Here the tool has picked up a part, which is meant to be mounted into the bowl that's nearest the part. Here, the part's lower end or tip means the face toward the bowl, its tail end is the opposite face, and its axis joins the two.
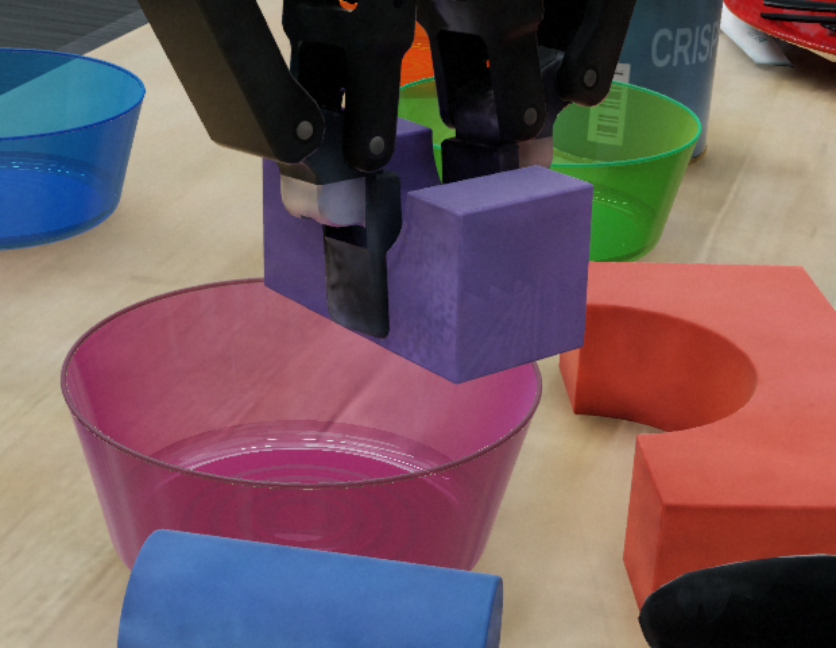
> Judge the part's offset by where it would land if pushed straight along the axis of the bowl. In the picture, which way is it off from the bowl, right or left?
right

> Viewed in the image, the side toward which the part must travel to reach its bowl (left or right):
Left

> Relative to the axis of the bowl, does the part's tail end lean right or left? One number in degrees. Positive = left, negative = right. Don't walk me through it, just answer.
1

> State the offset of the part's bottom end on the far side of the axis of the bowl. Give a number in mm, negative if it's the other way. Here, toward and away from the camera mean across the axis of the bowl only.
-19

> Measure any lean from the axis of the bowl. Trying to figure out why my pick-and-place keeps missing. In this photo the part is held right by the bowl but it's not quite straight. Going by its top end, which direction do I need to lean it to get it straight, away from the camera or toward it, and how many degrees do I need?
Toward the camera, 2°

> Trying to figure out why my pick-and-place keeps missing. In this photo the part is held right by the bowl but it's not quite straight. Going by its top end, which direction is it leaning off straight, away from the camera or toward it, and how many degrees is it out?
Away from the camera, 2°
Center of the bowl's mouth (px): (303, 367)
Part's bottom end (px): (416, 316)
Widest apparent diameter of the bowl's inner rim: 472 px
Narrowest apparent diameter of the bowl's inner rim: 203 px
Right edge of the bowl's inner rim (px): (537, 375)
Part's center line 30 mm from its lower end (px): (419, 193)
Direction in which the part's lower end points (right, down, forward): [-0.02, 0.93, 0.37]
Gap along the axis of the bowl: 24 mm
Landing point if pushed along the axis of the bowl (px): (412, 406)
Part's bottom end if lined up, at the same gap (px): (305, 280)
